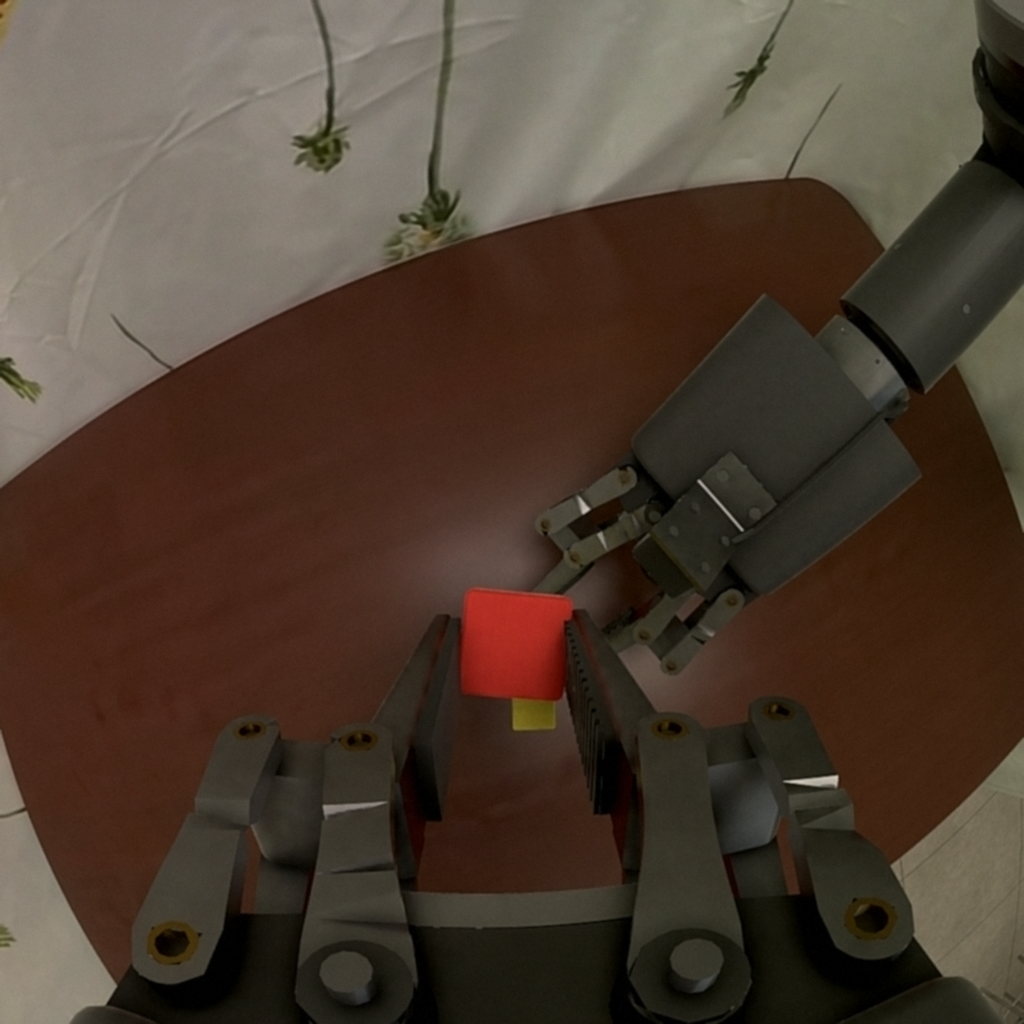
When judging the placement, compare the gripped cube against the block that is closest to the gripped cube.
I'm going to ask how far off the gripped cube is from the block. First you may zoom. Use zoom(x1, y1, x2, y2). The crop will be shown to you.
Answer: zoom(400, 470, 690, 760)
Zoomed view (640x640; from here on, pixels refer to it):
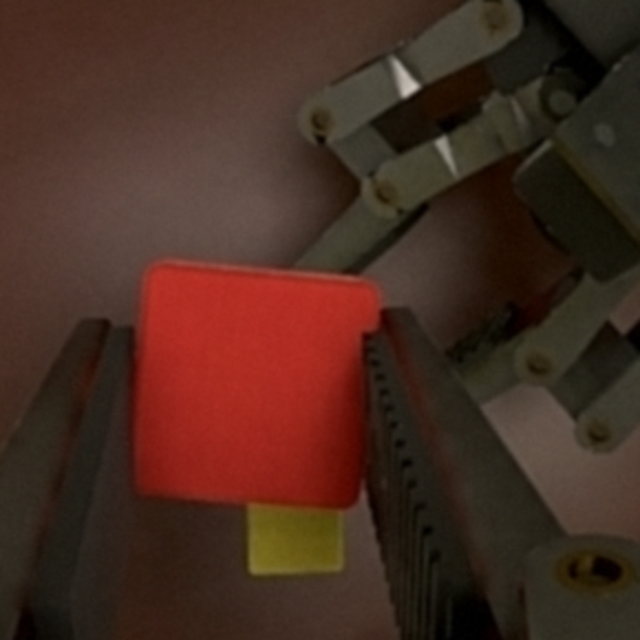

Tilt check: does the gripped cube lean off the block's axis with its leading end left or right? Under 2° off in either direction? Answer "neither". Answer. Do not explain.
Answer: neither

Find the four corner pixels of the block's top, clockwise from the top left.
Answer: (242, 382), (338, 378), (344, 572), (248, 576)

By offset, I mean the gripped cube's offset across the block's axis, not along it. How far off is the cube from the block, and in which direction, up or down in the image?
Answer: 15 mm up

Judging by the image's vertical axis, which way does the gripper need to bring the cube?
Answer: Down

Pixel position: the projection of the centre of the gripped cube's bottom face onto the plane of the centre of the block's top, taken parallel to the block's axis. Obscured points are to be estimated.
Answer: (252, 374)

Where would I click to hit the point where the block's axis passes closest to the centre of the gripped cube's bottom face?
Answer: (294, 481)

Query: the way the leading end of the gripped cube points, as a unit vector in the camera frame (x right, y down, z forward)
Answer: [0.00, 0.13, 0.99]

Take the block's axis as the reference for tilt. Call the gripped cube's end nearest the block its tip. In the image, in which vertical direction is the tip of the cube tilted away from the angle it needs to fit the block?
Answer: Up

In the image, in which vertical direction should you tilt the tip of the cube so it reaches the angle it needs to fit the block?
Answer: Down

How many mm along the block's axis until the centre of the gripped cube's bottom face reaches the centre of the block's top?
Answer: Can't tell exactly when looking along the axis: about 0 to 13 mm. A look from the side would settle it.

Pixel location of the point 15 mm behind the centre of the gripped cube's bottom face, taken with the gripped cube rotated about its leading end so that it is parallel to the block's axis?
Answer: (251, 383)

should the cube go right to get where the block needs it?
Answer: yes

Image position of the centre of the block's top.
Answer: (293, 479)

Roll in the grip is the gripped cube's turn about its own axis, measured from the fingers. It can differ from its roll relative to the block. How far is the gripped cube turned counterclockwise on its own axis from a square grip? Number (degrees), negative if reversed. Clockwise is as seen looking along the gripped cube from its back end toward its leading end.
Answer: -7

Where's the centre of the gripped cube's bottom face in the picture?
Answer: (252, 375)

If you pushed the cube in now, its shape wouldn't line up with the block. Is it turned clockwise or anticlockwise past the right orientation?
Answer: It's turned clockwise past it.
